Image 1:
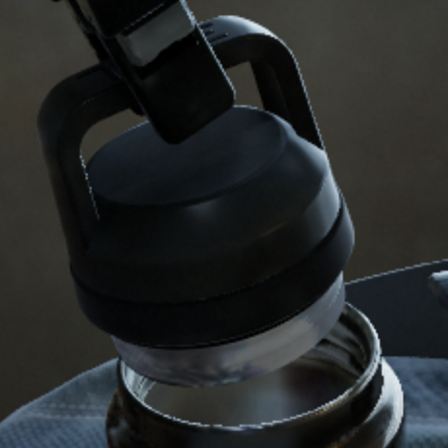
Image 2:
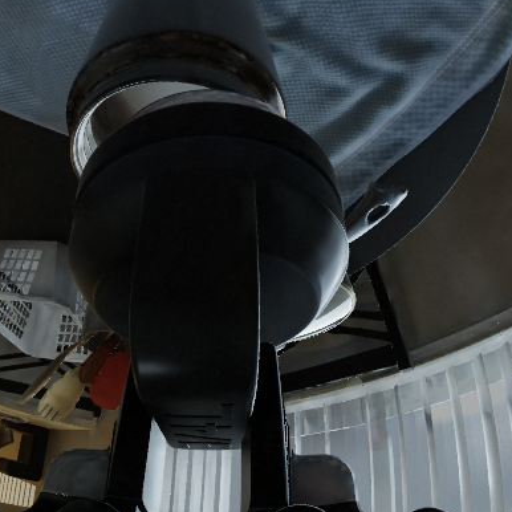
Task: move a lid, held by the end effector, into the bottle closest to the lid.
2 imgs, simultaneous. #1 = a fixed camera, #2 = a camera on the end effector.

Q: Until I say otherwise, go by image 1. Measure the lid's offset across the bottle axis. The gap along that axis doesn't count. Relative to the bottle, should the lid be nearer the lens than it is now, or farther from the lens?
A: Nearer
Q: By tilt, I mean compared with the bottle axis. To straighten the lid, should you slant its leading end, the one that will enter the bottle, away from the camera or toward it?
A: toward
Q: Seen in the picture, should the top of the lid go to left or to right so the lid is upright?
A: right
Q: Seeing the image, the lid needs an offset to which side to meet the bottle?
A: The right
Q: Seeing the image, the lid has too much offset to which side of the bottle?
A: The left
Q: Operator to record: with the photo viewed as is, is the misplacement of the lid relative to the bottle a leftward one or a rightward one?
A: Leftward
